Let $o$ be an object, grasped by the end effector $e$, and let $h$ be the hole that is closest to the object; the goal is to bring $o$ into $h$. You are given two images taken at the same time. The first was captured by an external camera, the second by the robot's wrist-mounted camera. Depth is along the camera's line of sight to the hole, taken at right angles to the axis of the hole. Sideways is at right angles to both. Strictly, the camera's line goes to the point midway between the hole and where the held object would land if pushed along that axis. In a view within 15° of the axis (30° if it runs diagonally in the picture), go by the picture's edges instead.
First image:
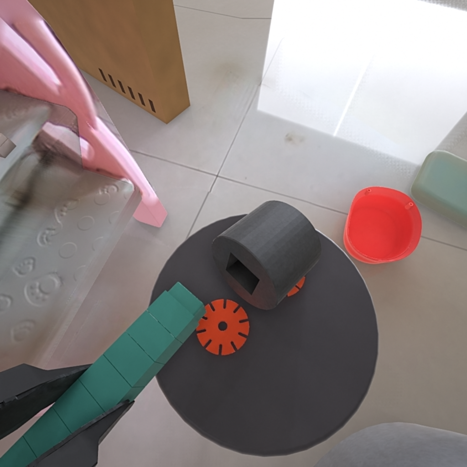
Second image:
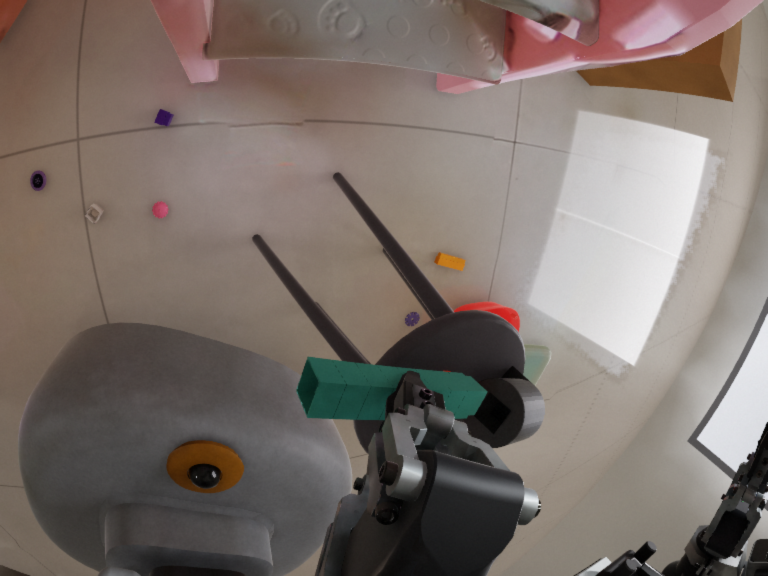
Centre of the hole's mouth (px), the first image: (241,274)
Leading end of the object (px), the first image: (192,297)
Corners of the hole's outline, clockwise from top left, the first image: (230,252), (259,279), (251,295), (225,269)
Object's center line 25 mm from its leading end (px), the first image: (158,334)
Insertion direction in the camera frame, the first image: [0.70, -0.53, 0.48]
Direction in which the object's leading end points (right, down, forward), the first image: [0.64, -0.67, 0.37]
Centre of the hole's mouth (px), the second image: (491,413)
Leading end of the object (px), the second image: (472,395)
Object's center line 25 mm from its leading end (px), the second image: (444,395)
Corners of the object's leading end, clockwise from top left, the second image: (470,375), (488,391), (474,415), (457,398)
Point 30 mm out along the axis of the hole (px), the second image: (469,416)
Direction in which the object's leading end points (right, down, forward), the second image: [0.82, 0.21, 0.53]
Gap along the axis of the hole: 26 mm
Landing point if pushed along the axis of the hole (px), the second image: (491,394)
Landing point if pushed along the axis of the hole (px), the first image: (226,268)

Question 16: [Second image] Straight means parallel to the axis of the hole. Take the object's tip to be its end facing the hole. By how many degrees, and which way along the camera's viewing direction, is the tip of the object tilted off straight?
11° toward the camera

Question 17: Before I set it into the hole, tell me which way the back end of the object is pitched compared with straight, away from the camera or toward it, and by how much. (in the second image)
Away from the camera by 11°

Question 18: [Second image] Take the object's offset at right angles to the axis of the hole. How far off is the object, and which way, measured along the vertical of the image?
13 mm toward the top

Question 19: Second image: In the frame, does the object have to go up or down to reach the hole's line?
It has to go down in the frame.

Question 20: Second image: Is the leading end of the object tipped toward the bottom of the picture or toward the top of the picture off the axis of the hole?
Down

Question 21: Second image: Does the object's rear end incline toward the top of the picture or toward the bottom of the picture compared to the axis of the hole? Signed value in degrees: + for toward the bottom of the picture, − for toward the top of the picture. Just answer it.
-2

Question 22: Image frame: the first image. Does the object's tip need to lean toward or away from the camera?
It needs to lean away from the camera.

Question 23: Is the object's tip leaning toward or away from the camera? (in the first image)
It's leaning toward the camera.

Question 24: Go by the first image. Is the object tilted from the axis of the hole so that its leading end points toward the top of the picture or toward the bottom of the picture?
Up

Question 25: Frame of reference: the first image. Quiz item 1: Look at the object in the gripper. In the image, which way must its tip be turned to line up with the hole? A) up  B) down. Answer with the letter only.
B

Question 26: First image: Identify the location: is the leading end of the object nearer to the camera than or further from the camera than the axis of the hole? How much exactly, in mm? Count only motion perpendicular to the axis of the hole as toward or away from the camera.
10 mm further

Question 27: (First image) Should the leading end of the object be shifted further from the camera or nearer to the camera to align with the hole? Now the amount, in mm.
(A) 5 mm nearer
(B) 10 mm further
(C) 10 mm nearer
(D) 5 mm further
C
